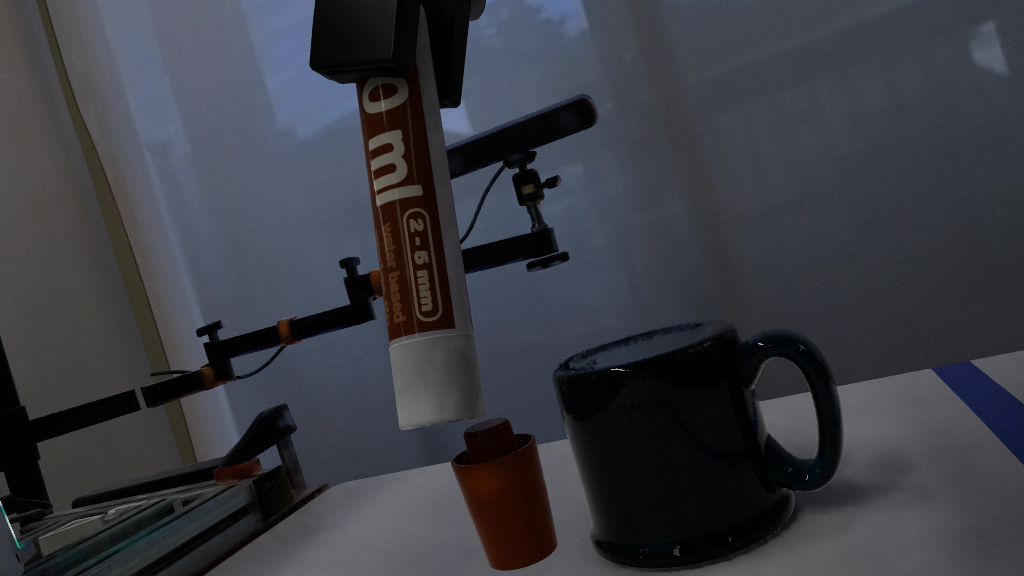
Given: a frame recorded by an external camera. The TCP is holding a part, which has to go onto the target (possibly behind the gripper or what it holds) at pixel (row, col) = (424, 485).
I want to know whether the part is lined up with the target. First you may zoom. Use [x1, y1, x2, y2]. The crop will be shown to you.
[300, 246, 630, 576]
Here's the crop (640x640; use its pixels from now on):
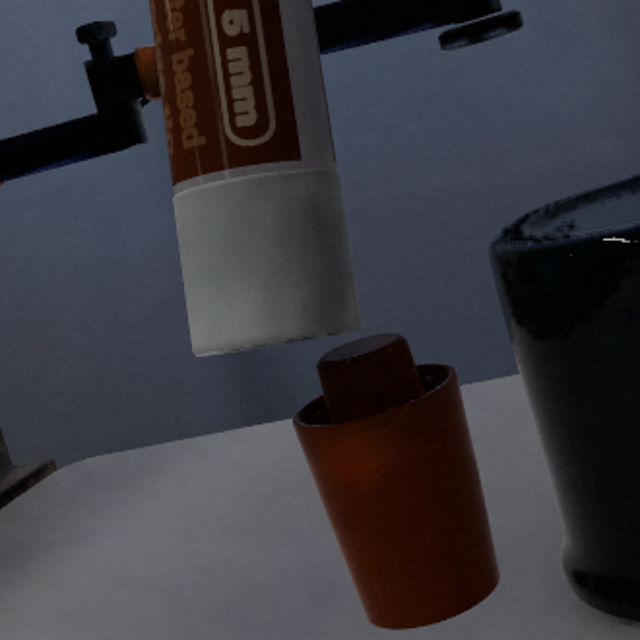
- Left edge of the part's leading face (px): (193, 357)
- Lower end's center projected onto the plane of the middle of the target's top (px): (289, 377)
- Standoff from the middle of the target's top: 3.7 mm
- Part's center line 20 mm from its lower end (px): (252, 152)
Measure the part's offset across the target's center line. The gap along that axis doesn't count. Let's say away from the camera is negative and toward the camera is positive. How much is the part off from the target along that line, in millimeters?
+4.0 mm
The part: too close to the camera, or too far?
Too close
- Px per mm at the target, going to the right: 9.4
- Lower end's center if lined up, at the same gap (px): (349, 313)
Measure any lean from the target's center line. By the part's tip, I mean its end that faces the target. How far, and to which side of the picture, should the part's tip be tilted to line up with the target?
8° to the right
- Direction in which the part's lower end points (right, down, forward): [0.16, 0.97, -0.19]
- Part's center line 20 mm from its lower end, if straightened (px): (223, 157)
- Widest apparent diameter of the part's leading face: 172 px
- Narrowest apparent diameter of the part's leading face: 4 px
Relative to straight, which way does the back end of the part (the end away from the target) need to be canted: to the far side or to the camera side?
Camera side
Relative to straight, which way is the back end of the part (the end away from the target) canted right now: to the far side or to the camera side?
Far side
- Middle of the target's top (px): (359, 346)
